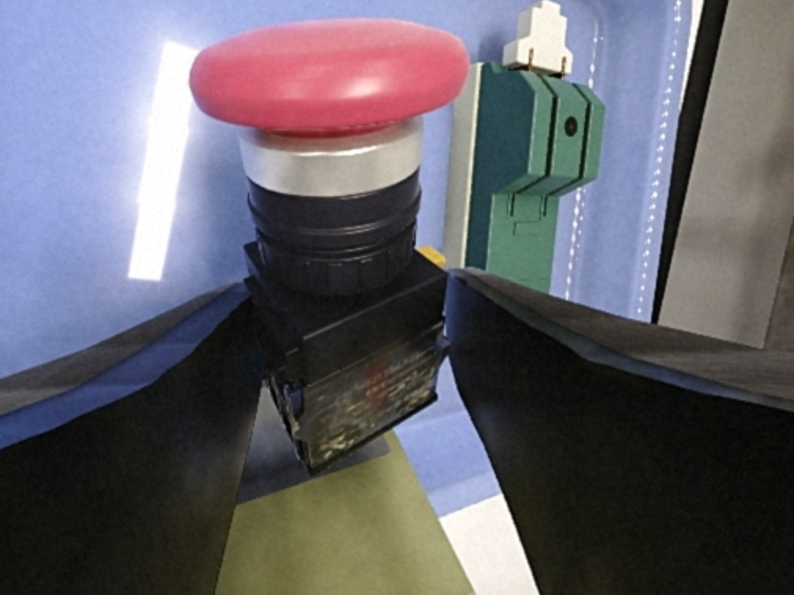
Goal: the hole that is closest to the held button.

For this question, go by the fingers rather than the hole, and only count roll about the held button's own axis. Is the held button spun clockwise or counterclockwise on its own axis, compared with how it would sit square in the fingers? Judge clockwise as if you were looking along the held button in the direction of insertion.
Counterclockwise

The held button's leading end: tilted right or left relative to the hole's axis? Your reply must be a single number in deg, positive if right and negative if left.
+16

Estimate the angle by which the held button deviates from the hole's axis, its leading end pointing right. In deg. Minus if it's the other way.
+16

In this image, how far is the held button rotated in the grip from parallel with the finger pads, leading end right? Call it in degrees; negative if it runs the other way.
-2

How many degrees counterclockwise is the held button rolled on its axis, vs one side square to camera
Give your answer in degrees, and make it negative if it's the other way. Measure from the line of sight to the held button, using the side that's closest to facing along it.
+28

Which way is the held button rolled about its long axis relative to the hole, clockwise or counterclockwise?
Counterclockwise

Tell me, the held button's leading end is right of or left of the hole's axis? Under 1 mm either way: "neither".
Right

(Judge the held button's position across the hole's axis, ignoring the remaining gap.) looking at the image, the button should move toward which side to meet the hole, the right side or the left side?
the left side

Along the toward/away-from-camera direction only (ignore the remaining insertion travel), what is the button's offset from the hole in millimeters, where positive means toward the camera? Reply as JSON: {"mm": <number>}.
{"mm": 4.0}

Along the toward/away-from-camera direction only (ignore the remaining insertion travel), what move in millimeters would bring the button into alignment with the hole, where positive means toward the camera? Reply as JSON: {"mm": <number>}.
{"mm": -4.0}
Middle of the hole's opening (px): (292, 405)
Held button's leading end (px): (344, 384)
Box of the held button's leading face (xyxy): [260, 319, 438, 479]
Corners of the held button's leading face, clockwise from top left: (260, 369), (367, 319), (438, 401), (310, 479)
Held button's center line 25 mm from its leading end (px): (340, 309)
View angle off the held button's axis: 36°
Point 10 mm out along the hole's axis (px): (299, 384)
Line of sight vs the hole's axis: 33°
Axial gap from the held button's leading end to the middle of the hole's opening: 22.4 mm
